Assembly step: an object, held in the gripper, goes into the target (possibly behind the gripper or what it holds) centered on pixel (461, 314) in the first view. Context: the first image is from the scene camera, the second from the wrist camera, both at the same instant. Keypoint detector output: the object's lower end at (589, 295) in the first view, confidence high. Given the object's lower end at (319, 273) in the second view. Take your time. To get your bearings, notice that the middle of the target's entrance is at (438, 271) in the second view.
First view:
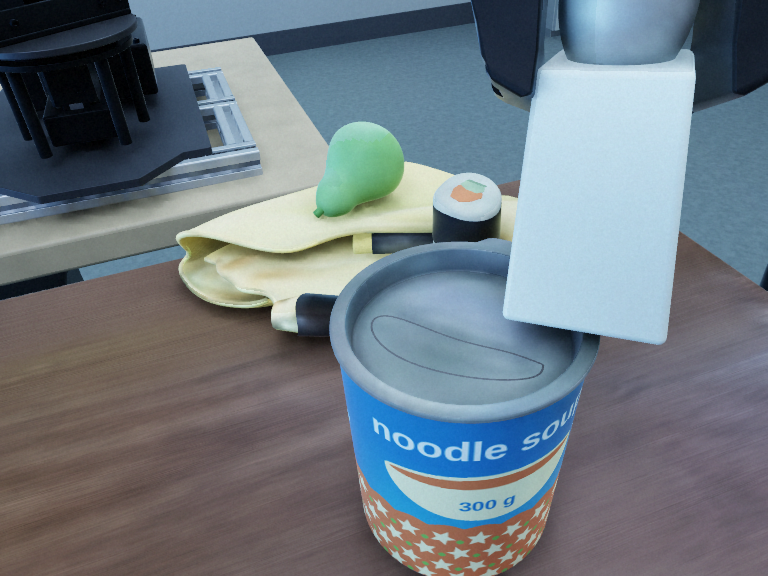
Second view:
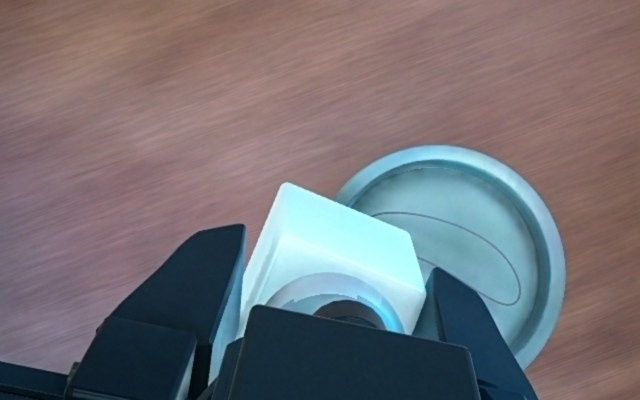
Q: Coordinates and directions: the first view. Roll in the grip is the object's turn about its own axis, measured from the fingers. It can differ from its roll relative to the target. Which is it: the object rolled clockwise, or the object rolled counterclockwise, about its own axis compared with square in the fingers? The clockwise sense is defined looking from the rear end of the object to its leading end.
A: clockwise
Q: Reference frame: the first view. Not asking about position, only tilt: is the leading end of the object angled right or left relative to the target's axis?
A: right
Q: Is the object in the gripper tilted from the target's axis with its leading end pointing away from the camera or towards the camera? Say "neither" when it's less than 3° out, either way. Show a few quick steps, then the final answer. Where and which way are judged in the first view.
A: If it were straight, the object would be seen about 52° from end-on
It's seen about 62° from end-on
Its rear end leans 62 - 52 = 10° away from the camera, so its leading end points towards the camera
Answer: towards
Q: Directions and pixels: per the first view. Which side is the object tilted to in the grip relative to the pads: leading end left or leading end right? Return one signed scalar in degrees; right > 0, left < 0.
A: 0
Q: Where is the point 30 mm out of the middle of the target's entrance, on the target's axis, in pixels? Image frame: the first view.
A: (465, 210)
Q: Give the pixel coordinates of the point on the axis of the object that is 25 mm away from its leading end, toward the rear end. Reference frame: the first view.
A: (601, 198)
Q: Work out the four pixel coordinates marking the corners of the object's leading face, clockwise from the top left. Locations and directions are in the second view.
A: (283, 179), (411, 233), (354, 363), (228, 312)
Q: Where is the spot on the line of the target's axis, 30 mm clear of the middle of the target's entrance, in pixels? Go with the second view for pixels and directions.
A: (464, 275)
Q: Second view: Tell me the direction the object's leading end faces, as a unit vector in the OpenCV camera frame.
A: [-0.02, -0.10, 0.99]
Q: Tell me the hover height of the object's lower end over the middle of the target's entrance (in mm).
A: 4.4 mm
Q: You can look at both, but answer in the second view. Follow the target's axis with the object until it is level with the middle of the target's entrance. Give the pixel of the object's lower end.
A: (319, 272)
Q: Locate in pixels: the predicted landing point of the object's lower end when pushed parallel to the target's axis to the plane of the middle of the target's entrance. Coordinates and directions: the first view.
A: (586, 309)
